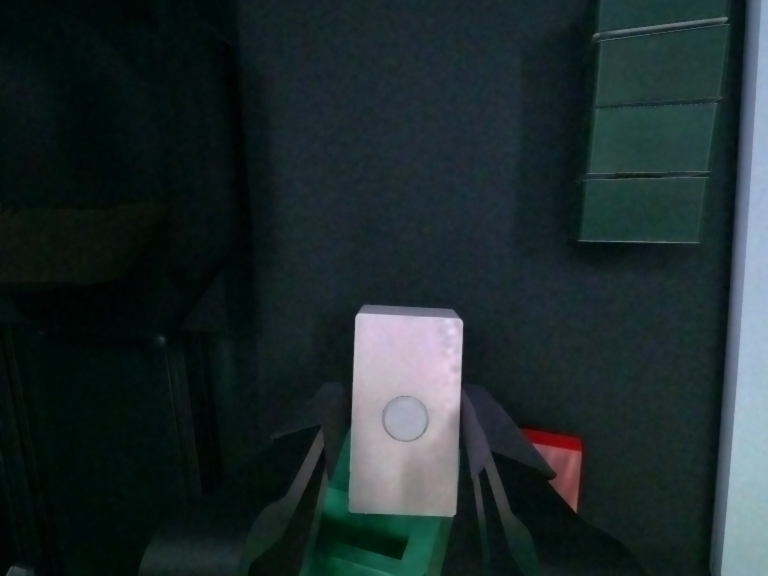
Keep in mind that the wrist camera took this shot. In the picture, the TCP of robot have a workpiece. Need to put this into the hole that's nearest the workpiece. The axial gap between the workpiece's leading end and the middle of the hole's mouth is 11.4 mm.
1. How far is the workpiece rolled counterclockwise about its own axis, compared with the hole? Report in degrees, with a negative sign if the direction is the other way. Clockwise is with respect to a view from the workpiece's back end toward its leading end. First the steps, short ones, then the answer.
Across its leading end, its midline runs from [351, 495] to [450, 501]
Matched to the hole, that would run from [354, 487] to [449, 510]
So it's rolled about 16° counterclockwise
So: +16
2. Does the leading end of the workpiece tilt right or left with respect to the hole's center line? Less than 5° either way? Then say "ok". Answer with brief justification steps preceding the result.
Leading end at [400, 498]
50 mm back along its center line: [407, 368]
If it were straight, that would be at [405, 371]
The difference has a component of 2.5 px right
At about 2.79 px/mm, that's 2.5 / 2.79 = 0.9 mm
Its back end leans asin(0.9 / 50) = 1° that way, so its leading end points left
So: ok
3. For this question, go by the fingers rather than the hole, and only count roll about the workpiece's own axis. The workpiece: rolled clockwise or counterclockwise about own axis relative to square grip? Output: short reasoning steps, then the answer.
Across its leading end, its midline runs from [351, 495] to [450, 501]
Square in the fingers, that would run from [351, 494] to [450, 502]
So it's rolled about 2° counterclockwise
So: Counterclockwise
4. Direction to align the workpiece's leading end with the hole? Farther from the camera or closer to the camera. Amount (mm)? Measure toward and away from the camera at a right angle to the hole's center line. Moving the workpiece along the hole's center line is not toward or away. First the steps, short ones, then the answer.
Leading end at [400, 498], hole at [357, 518]
Gap along the axis ≈ 11.4 mm
Pushed straight in, it lands at [399, 525]
Its miss has a component of 5.2 px closer to the camera
Scale that way ≈ 1.89 px/mm
Offset = 5.2 / 1.89 = 2.8 mm
So: 2.8 mm farther
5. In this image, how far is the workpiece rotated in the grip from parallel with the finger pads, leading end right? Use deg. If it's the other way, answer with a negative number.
-1
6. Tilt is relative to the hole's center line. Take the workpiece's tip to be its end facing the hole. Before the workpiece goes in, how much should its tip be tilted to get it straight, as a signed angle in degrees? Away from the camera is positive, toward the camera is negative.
+4°
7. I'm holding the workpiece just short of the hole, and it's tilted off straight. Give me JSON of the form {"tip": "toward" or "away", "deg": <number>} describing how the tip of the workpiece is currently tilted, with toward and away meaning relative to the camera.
{"tip": "toward", "deg": 4}
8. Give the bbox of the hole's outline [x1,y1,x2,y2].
[291, 486, 419, 560]
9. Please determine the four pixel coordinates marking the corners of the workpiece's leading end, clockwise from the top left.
[354, 479], [447, 485], [453, 520], [347, 513]
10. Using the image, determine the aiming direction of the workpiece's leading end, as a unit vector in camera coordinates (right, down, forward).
[-0.05, 0.99, 0.10]
